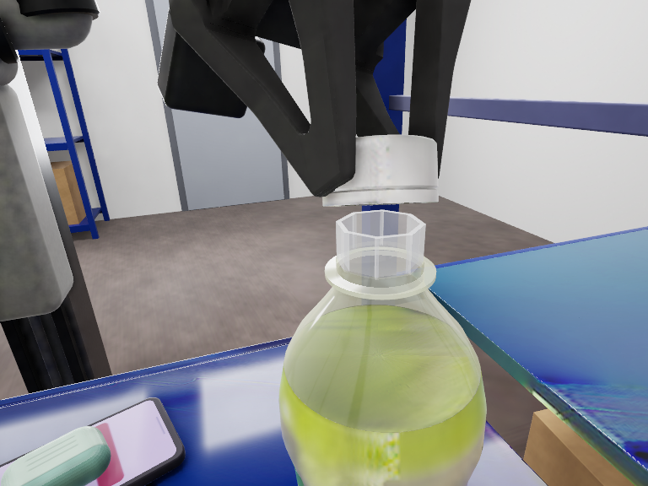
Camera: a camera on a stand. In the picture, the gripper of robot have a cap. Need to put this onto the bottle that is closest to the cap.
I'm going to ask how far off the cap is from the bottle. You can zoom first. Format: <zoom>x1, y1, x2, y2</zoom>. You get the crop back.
<zoom>300, 110, 460, 270</zoom>
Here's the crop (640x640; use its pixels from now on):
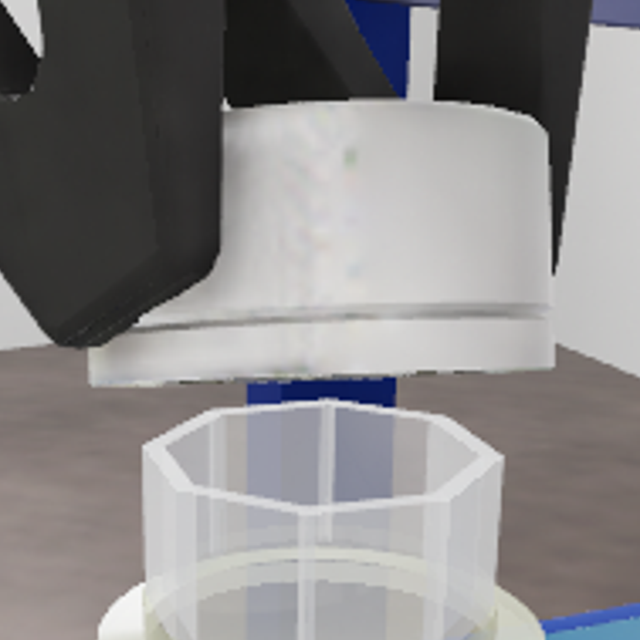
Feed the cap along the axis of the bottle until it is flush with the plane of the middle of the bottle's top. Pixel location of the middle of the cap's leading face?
(315, 452)
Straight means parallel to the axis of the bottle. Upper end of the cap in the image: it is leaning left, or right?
left
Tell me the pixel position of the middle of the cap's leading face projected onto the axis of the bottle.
(322, 376)
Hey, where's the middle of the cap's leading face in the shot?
(317, 377)
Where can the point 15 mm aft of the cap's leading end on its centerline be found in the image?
(312, 154)
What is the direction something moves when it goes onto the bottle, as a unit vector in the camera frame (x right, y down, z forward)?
[0.03, 0.93, 0.37]
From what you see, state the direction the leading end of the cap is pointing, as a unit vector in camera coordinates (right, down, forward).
[0.04, 1.00, 0.08]
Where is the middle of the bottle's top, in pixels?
(320, 450)
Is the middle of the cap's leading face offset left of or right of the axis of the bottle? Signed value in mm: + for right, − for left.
-0.3
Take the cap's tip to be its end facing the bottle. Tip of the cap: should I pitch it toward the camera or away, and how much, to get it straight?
Away, 16.9°
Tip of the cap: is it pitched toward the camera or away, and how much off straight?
Toward, 16.9°
